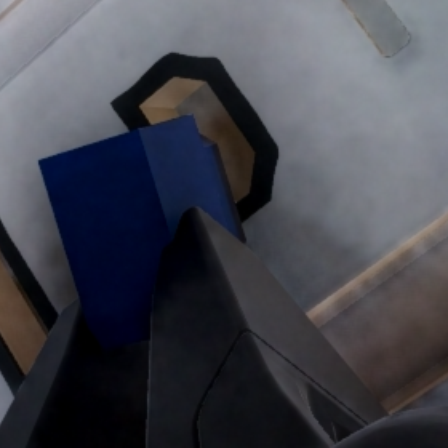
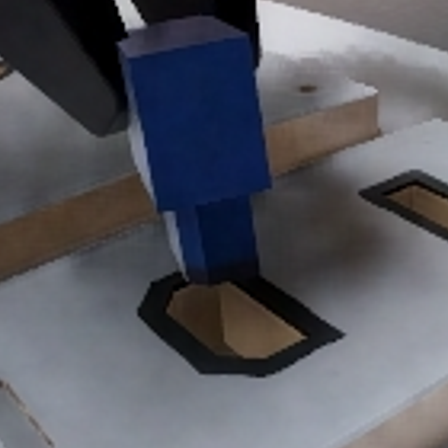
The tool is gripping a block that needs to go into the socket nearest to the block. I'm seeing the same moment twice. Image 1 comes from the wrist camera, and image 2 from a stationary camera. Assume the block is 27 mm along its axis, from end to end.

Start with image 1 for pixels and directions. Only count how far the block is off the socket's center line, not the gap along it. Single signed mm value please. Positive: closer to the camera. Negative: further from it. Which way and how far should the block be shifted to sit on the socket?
-1.4

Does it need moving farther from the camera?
Yes.

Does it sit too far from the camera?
No.

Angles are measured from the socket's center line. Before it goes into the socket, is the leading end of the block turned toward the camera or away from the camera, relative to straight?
away

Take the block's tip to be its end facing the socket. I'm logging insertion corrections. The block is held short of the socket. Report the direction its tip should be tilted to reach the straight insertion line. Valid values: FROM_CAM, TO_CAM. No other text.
TO_CAM

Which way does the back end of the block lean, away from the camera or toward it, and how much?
Toward the camera, 4.0 degrees.

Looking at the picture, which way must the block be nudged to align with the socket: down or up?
Up

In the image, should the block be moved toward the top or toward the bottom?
Top

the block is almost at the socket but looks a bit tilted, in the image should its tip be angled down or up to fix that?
its tip should be angled down.
